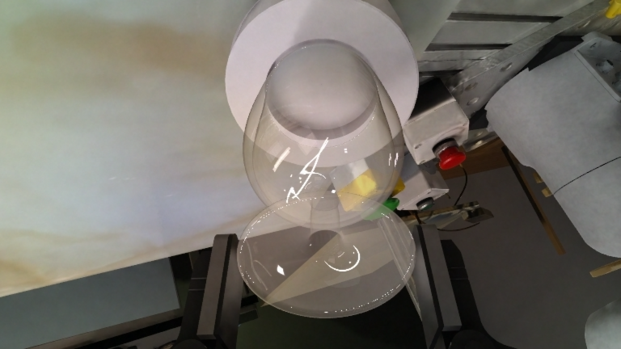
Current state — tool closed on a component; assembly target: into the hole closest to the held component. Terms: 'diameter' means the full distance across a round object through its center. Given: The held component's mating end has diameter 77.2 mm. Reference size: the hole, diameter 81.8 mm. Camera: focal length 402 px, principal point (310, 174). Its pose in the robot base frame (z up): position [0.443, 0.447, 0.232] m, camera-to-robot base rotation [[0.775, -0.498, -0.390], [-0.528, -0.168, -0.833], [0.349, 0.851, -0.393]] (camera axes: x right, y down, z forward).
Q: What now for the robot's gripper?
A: Tilt the component's rear end 5.2° away from the camera, pivoting on its leading end. Shift the component 13.2 mm away from the camera. Then slide it straight in.

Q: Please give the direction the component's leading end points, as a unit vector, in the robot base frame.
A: [-0.02, -0.59, -0.81]

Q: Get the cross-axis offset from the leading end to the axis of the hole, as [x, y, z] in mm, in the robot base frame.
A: [-8.3, -8.9, 5.1]

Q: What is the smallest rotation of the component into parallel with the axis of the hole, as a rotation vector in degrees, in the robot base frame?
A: [4, -3, 2]

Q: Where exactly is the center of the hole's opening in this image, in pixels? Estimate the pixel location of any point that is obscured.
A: (321, 94)

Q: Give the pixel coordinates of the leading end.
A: (321, 100)

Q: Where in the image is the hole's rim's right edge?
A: (378, 93)

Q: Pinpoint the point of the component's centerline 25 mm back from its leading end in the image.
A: (322, 118)

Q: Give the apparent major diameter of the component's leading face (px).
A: 115

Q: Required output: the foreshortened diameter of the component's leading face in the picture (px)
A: 105

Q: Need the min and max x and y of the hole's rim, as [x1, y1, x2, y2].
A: [264, 39, 378, 139]

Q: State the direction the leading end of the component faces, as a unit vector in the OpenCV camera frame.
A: [0.01, -0.58, 0.81]

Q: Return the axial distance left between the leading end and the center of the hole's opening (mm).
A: 31.5

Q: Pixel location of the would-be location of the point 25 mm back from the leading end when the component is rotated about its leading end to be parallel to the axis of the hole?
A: (321, 121)

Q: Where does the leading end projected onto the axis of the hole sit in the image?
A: (321, 117)

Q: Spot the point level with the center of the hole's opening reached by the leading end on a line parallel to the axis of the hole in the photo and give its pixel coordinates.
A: (321, 77)
